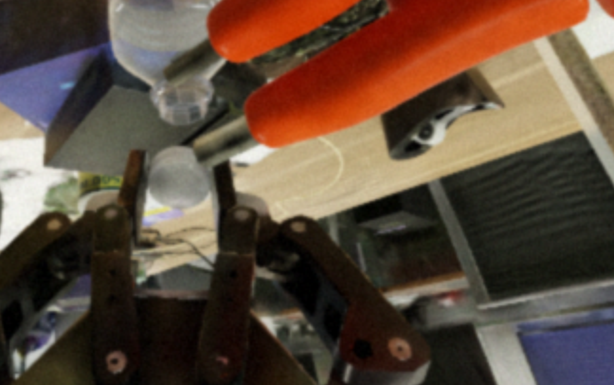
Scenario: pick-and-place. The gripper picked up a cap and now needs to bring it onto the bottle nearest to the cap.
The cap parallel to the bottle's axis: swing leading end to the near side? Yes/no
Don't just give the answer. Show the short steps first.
If it were straight, the cap would be seen about 68° from end-on
It's seen about 42° from end-on
Its back end leans 68 - 42 = 26° to the near side, so its leading end points to the far side
Answer: Yes
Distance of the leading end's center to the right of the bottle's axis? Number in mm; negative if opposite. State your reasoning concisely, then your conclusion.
Leading end at [179, 170], bottle at [183, 113]
Gap along the axis ≈ 26.7 mm
Pushed straight on, it lands at [174, 116]
Its miss has a component of 9.8 px left
Scale that way ≈ 2.19 px/mm
Offset = 9.8 / 2.19 = 4.5 mm
Answer: -4.5
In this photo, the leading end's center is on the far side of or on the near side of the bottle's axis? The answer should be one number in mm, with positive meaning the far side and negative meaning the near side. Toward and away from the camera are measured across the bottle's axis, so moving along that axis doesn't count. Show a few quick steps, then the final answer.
Leading end at [179, 170], bottle at [183, 113]
Gap along the axis ≈ 26.7 mm
Pushed straight on, it lands at [174, 116]
Its miss has a component of 1.9 px to the far side
Scale that way ≈ 1.05 px/mm
Offset = 1.9 / 1.05 = 1.8 mm
Answer: 1.8
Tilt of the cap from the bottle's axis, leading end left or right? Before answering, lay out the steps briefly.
Leading end at [179, 170]
10 mm back along its center line: [179, 186]
If it were straight, that would be at [182, 192]
The difference has a component of 2.0 px left
At about 2.4 px/mm, that's 2.0 / 2.4 = 0.8 mm
Its back end leans asin(0.8 / 10) = 5° that way, so its leading end points right
Answer: Right
